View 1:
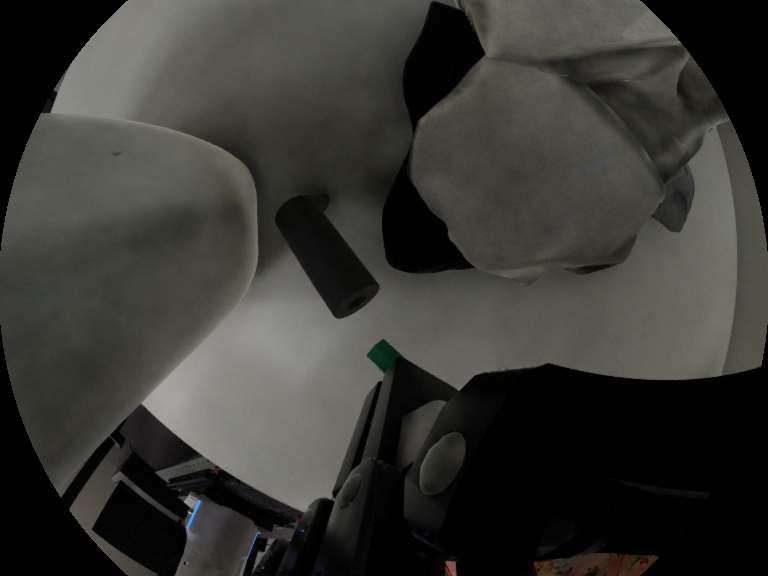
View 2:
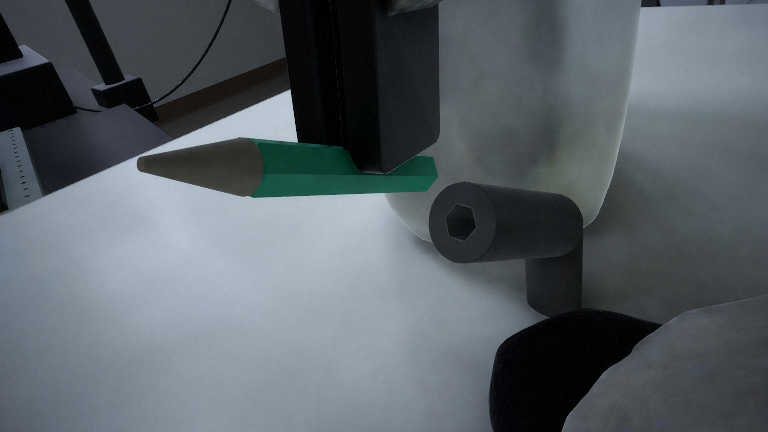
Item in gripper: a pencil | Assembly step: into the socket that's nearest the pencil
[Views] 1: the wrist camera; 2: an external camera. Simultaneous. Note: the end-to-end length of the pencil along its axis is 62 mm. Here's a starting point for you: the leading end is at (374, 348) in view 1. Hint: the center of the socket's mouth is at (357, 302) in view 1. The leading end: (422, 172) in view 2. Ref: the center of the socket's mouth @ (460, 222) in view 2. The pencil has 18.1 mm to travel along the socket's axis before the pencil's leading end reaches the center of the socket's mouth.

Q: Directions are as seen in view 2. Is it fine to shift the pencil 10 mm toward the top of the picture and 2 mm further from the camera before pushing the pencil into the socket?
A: No. That move goes the wrong way. Tilt the pencil's rear end 4° toward the top of the picture and 10° further from the camera, pivoting on its leading end. Shift the pencil 10 mm toward the bottom of the picture and 2 mm further from the camera. Then guide it straight in.

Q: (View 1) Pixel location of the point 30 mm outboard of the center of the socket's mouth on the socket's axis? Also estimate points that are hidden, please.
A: (408, 370)

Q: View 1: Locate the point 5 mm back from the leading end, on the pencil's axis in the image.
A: (386, 359)

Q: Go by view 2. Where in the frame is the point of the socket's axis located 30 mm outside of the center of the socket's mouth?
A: (372, 220)

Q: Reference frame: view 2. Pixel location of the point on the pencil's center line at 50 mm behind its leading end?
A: (230, 166)

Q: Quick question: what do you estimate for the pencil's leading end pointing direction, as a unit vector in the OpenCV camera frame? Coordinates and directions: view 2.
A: [0.55, -0.06, 0.83]

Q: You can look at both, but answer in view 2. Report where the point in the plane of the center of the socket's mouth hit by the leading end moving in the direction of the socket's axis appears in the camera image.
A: (470, 179)

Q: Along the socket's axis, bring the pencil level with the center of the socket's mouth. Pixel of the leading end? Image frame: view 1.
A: (342, 302)

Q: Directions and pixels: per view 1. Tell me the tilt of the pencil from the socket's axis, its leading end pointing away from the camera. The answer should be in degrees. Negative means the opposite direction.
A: +2
